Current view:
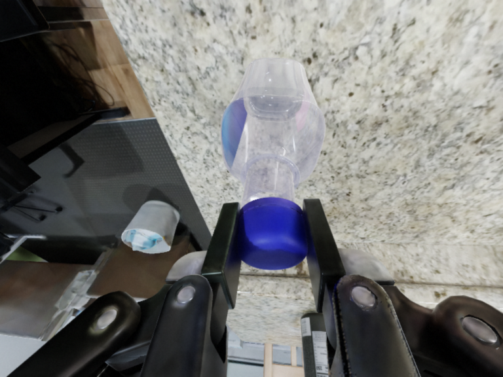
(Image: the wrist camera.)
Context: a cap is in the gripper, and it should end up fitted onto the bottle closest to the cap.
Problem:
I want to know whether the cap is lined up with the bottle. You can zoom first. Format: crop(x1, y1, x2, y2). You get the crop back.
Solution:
crop(230, 170, 340, 280)
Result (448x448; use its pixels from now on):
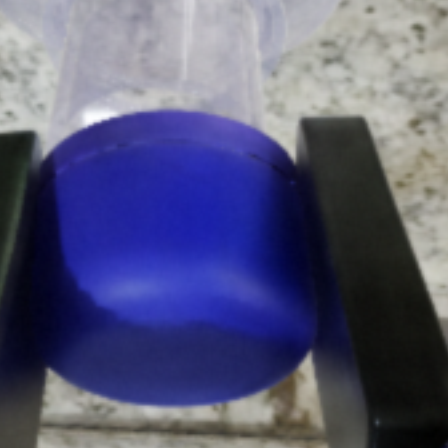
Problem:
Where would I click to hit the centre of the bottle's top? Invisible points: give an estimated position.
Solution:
(155, 155)
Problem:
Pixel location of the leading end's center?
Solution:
(165, 192)
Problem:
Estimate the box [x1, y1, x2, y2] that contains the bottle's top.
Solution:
[46, 76, 269, 222]
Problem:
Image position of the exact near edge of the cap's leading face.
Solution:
(170, 107)
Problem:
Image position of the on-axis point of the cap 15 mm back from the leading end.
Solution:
(169, 313)
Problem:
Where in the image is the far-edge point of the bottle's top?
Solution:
(152, 222)
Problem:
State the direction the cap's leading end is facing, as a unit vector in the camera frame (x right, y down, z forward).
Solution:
[0.04, -0.74, 0.67]
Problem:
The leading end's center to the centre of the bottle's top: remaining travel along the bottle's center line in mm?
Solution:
1.5 mm
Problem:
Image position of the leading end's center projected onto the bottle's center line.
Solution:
(154, 165)
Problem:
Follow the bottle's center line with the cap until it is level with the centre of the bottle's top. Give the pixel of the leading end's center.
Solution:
(165, 182)
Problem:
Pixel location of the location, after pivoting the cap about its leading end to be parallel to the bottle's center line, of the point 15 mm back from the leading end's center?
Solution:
(160, 308)
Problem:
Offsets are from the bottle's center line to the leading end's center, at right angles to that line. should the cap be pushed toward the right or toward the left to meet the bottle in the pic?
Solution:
toward the left
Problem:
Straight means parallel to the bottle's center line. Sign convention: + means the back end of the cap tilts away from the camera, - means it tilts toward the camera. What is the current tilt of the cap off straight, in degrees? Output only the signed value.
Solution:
+4
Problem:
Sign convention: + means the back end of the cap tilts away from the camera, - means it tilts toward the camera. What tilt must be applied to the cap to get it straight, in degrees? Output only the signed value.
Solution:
-4
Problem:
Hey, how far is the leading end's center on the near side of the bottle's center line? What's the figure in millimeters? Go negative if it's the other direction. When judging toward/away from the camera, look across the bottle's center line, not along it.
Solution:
-4.7
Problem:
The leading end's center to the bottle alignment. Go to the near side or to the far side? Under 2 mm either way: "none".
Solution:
Near side
